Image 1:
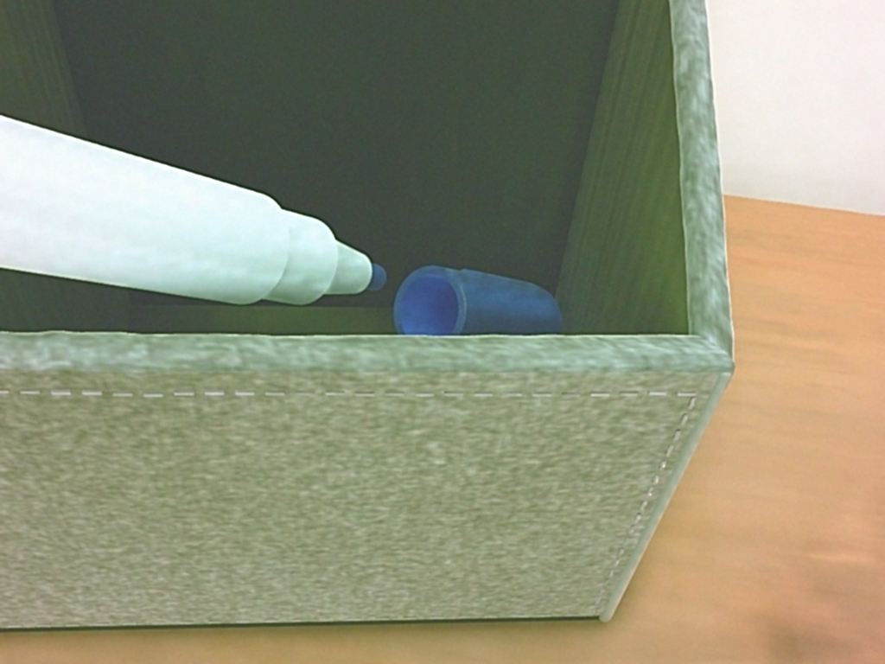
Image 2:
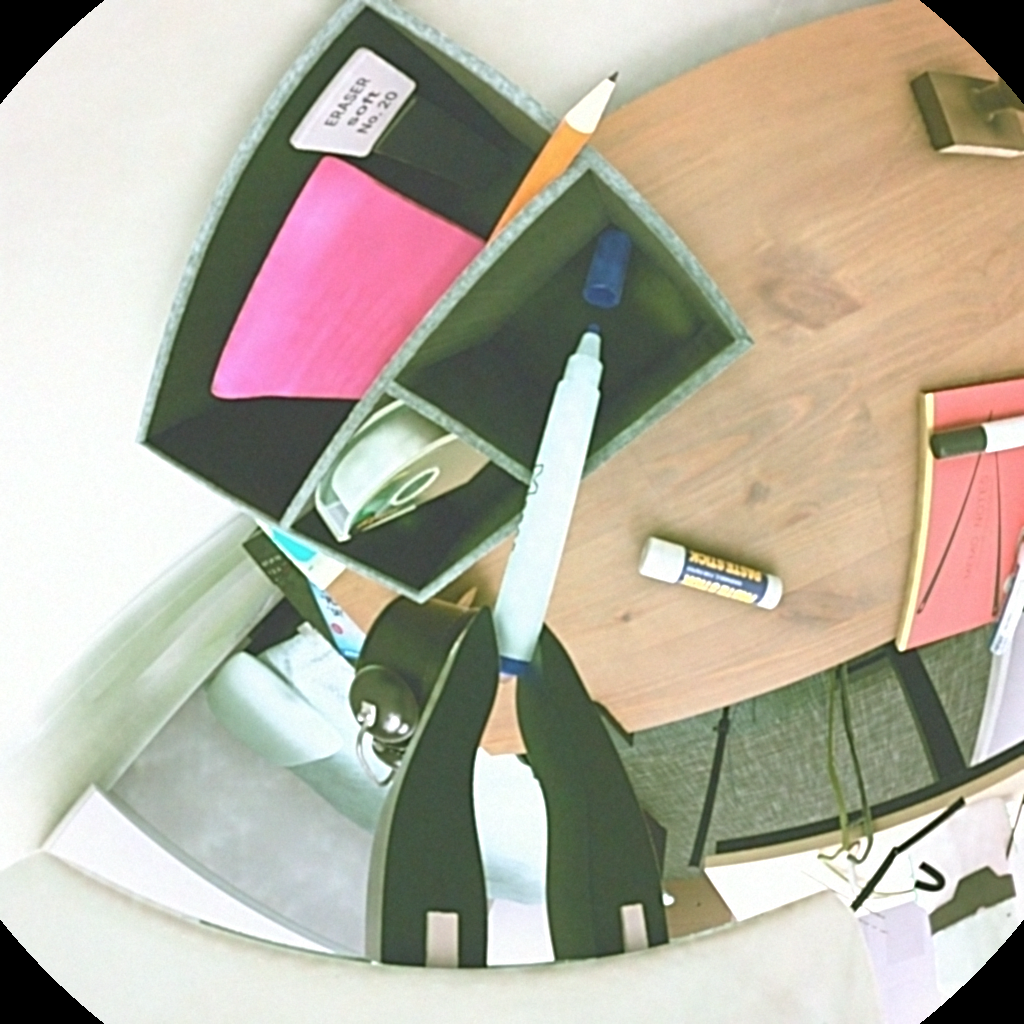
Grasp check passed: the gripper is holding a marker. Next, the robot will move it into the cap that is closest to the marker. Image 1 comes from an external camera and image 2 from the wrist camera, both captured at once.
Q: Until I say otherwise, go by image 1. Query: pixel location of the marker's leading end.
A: [378, 278]
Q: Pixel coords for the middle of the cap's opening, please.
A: [428, 310]
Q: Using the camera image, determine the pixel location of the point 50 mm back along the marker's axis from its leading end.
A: [119, 219]
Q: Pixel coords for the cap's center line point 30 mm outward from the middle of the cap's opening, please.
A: [307, 295]
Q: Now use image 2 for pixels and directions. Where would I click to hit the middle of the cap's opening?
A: [601, 296]
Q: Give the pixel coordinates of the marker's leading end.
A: [594, 326]
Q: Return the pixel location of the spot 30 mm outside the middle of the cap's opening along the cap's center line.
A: [585, 356]
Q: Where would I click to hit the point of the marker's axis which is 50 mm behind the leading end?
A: [564, 444]
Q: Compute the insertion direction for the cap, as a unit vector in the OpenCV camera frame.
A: [0.28, -0.95, 0.14]
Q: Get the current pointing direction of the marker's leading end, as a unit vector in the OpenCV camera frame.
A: [0.27, -0.94, 0.20]
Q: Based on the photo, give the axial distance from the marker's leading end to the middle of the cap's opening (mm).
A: 18.7 mm
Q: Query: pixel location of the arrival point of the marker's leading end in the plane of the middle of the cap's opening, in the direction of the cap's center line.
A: [604, 289]
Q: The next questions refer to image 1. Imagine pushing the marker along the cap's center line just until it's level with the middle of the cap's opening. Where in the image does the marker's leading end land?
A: [448, 289]
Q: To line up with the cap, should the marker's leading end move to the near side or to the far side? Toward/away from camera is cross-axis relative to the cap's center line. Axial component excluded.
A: far side
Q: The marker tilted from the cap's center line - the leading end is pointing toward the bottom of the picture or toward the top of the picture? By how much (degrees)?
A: down, 2°
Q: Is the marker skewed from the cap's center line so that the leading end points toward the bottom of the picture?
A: yes
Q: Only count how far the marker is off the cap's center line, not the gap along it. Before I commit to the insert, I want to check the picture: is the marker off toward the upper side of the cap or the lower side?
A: It's off toward the upper side in the picture.
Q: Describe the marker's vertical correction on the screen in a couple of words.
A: Move it down
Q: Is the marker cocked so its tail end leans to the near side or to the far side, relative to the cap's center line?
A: near side
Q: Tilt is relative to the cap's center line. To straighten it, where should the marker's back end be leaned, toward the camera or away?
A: It should be leaned away from the camera.
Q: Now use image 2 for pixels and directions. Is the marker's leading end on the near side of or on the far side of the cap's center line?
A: near side
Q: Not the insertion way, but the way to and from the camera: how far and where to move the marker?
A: 5.3 mm farther from the camera
